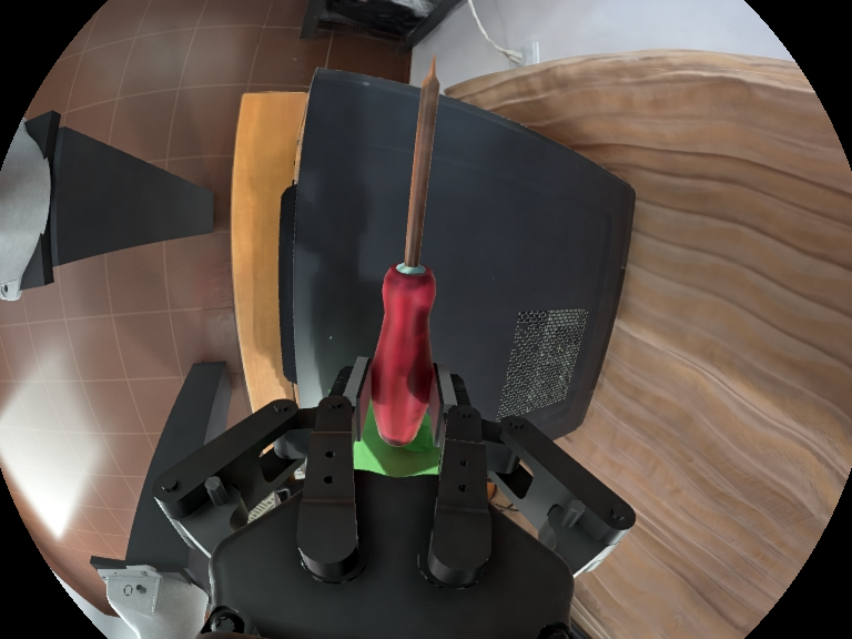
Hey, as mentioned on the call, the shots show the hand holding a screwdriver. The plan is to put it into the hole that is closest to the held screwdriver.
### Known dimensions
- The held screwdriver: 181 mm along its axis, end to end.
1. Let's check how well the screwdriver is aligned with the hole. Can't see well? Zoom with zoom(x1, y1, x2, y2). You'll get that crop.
zoom(280, 280, 520, 520)
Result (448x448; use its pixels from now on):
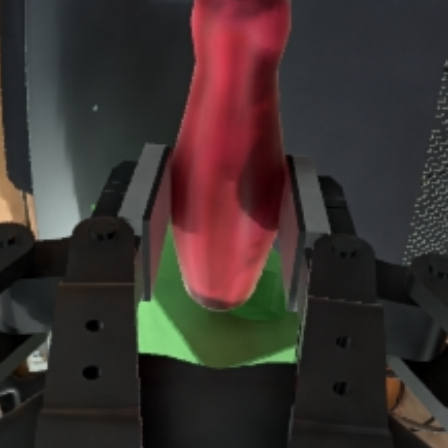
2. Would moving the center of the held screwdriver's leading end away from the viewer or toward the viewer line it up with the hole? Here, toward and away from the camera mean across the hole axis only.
Away
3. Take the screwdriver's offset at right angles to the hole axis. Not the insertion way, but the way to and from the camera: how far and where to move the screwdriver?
8.5 mm farther from the camera
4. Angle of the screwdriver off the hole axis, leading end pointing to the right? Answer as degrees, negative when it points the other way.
1
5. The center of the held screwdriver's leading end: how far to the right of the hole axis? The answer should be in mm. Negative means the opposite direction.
-11.8
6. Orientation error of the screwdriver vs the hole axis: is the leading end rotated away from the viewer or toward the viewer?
Away
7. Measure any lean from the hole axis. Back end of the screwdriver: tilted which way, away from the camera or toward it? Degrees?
Toward the camera, 14°
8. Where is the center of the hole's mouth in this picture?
(256, 293)
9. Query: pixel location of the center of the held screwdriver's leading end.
(219, 292)
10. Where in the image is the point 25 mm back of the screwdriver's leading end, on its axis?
(223, 235)
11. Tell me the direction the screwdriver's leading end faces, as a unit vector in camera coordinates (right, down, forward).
[-0.11, 0.87, 0.48]
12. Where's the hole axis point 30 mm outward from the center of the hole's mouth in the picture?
(268, 213)
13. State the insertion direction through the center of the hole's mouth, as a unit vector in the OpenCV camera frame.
[-0.13, 0.96, 0.26]
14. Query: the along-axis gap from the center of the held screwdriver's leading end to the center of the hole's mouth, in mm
4.8
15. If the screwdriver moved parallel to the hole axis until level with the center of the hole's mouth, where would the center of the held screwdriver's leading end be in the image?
(217, 304)
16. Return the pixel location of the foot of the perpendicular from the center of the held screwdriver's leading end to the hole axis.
(258, 281)
